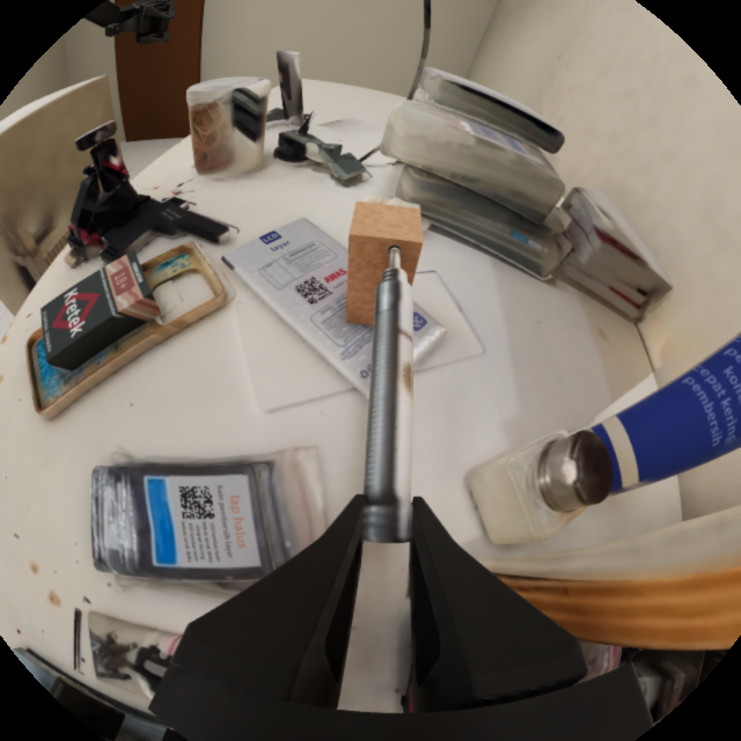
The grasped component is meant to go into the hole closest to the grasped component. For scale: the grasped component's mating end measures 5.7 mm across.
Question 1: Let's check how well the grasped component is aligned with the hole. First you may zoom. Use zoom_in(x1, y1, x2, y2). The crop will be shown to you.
zoom_in(340, 190, 460, 310)
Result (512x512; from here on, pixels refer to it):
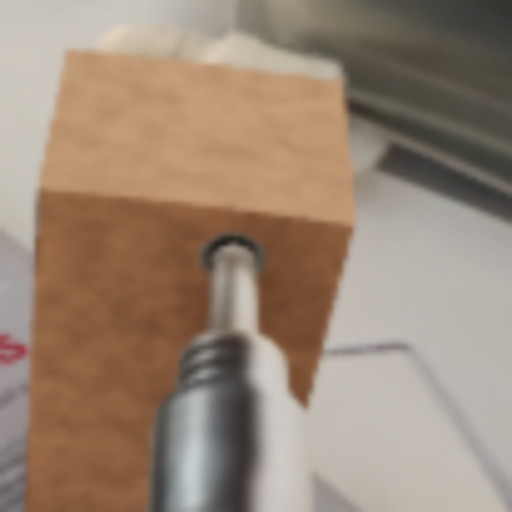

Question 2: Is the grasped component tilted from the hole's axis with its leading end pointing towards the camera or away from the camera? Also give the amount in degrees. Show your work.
Leading end at (233, 259)
30 mm back along its center line: (230, 455)
If it were straight, that would be at (229, 435)
The difference has a component of 21.1 px away from the camera
At about 6.5 px/mm, that's 21.1 / 6.5 = 3.2 mm
Its rear end leans asin(3.2 / 30) = 6° that way, so its leading end points towards the camera
Answer: Towards, 6°

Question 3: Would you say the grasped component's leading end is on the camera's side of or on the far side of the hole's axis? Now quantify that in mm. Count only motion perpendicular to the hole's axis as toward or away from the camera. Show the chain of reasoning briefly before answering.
Leading end at (233, 259), hole at (232, 258)
Gap along the axis ≈ 4.6 mm
Pushed straight in, it lands at (234, 237)
Its miss has a component of 21.1 px towards the camera
Scale that way ≈ 6.29 px/mm
Offset = 21.1 / 6.29 = 3.4 mm
Answer: Camera's side, 3.4 mm

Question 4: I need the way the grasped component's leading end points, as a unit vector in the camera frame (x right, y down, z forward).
[0.06, -0.91, 0.40]
